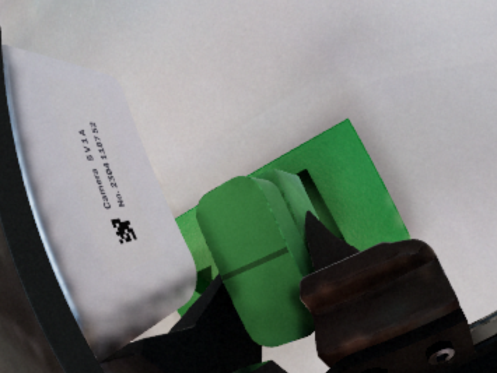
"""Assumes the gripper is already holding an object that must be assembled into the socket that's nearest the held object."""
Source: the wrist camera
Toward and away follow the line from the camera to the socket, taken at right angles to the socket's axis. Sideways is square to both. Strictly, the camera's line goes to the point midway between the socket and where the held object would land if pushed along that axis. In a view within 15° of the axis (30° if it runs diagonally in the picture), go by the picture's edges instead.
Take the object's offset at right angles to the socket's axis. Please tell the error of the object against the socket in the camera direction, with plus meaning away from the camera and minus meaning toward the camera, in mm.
+3 mm
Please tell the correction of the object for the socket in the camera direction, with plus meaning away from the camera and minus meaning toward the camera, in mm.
-3 mm
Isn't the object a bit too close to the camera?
No
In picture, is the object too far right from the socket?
No
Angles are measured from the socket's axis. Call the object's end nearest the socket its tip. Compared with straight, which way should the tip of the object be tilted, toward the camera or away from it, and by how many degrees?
Toward the camera, 6°
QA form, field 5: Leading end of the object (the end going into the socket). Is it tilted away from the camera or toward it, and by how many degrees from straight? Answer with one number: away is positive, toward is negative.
6°
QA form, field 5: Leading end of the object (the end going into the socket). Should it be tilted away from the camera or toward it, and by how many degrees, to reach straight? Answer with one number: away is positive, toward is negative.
-6°
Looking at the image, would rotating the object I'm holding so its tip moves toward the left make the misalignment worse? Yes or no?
No
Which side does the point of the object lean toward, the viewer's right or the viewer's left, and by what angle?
The viewer's right, 9°
